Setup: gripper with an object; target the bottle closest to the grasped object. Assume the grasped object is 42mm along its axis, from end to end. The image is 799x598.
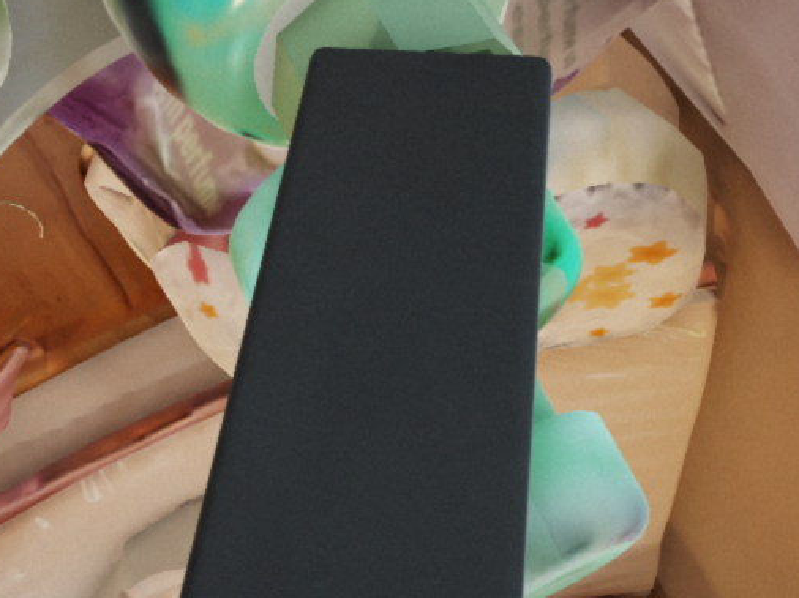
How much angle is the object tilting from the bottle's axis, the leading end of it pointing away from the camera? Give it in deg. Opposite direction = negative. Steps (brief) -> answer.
If it were straight, the object would be seen about 57° from end-on
It's seen about 61° from end-on
Its rear end leans 61 - 57 = 4° away from the camera, so its leading end points toward the camera
Answer: -4
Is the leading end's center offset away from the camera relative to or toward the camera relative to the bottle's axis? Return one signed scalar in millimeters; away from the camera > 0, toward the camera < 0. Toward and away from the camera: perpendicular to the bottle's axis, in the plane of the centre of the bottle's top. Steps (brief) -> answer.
Leading end at (374, 201), bottle at (428, 135)
Gap along the axis ≈ 3.8 mm
Pushed straight on, it lands at (361, 176)
Its miss has a component of 2.9 px away from the camera
Scale that way ≈ 5.17 px/mm
Offset = 2.9 / 5.17 = 0.6 mm
Answer: 0.6
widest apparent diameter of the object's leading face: 309 px
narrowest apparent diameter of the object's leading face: 149 px
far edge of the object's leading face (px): (410, 256)
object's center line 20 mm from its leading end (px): (454, 359)
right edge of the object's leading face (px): (509, 128)
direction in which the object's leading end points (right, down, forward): [-0.41, -0.75, 0.51]
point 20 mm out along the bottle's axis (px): (513, 275)
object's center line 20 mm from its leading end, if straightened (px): (454, 353)
